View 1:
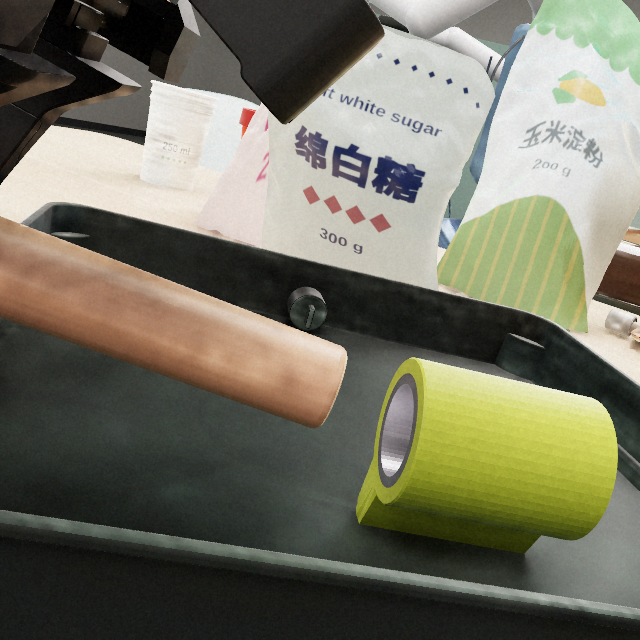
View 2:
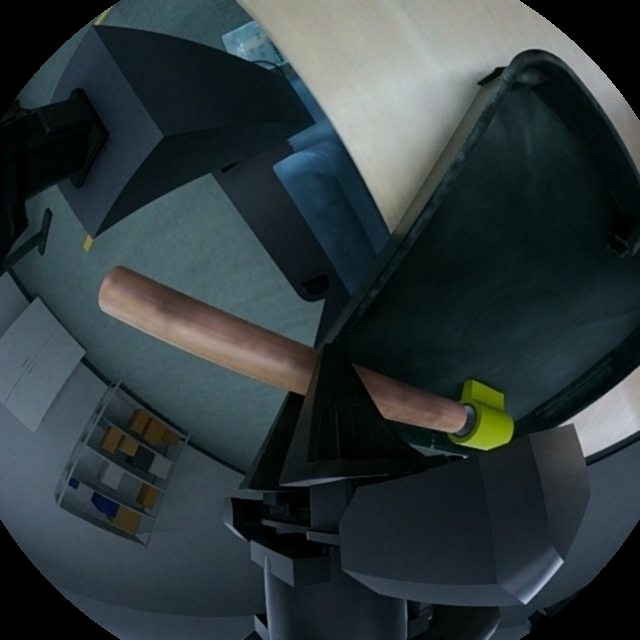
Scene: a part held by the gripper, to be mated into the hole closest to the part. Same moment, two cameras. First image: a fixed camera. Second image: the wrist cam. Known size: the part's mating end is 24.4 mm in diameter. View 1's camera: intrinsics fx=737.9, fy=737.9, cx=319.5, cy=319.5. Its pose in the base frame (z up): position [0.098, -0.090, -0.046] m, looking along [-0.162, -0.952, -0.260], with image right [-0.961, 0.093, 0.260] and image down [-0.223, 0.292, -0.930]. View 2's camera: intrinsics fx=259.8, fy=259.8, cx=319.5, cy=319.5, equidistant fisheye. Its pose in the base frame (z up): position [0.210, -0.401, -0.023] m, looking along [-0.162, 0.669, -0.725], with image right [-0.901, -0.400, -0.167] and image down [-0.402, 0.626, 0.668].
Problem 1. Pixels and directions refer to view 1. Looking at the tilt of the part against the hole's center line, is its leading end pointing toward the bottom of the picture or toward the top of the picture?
down
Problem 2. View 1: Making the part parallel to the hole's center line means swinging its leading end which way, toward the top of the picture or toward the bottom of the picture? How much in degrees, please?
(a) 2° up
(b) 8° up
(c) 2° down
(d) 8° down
b
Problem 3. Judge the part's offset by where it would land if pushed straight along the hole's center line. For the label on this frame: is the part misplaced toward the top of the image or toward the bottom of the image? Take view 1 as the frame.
Top
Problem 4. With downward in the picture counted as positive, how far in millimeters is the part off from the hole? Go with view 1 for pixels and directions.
-7.1 mm
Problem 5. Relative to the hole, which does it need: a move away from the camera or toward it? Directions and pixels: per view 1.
toward
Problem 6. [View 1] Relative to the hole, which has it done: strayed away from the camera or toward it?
away
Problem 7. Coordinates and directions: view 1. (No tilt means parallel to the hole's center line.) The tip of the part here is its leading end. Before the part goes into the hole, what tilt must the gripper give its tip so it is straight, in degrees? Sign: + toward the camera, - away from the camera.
-3°
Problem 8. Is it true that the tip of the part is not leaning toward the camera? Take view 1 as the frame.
No
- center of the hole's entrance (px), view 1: (396, 429)
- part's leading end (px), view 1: (333, 389)
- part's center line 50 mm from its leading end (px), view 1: (161, 326)
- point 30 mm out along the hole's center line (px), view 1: (290, 407)
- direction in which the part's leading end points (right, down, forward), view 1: [0.93, 0.35, 0.10]
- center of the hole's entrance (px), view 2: (463, 420)
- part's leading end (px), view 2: (455, 417)
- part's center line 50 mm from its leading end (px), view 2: (413, 406)
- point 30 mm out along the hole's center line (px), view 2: (439, 412)
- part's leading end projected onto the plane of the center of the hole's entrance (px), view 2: (469, 422)
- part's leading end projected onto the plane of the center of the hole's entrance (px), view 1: (397, 403)
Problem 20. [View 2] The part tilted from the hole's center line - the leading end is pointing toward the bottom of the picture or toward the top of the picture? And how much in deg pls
up, 2°
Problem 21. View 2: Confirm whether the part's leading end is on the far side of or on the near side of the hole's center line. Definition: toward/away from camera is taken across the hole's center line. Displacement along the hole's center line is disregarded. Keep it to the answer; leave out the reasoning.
near side
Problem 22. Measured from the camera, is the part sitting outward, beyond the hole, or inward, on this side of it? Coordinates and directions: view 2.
Inward
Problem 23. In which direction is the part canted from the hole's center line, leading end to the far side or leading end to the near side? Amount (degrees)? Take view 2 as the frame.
far side, 8°
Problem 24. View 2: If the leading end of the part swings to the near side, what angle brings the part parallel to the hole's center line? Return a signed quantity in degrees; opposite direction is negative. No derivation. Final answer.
8
